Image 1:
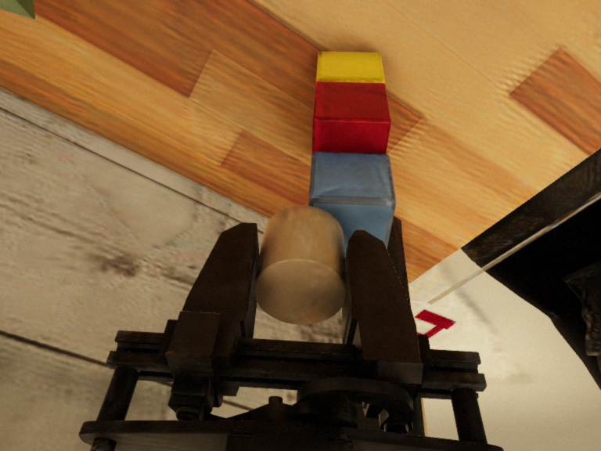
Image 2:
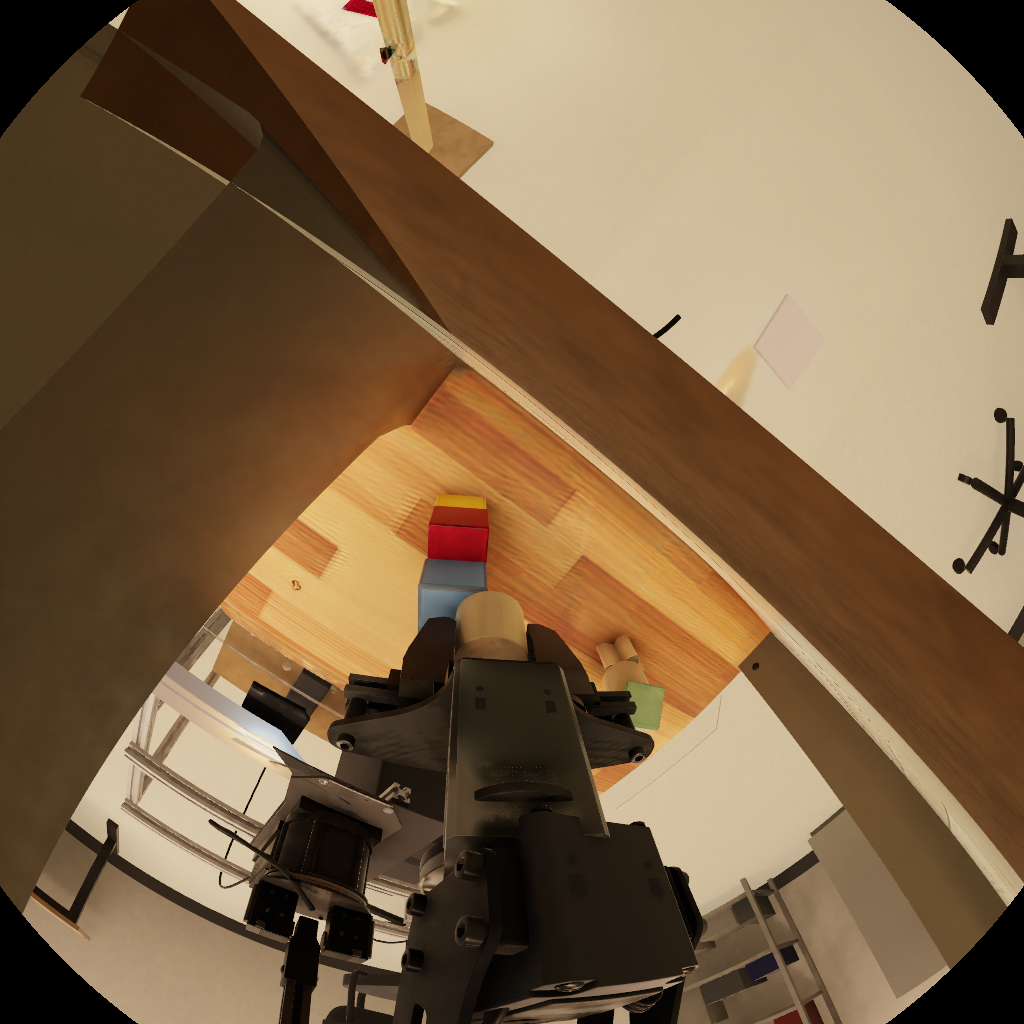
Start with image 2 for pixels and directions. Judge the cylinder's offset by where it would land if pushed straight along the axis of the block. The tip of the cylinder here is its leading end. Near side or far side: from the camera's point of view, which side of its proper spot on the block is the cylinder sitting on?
Near side
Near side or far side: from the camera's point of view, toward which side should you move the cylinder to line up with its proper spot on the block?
Far side
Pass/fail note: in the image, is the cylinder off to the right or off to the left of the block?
Off to the right
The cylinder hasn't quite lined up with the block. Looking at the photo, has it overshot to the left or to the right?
It has overshot to the right.
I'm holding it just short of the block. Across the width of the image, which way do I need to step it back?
To the left.
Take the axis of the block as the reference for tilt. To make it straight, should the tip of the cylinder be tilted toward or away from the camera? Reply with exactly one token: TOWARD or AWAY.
AWAY
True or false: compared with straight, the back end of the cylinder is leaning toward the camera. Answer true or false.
false
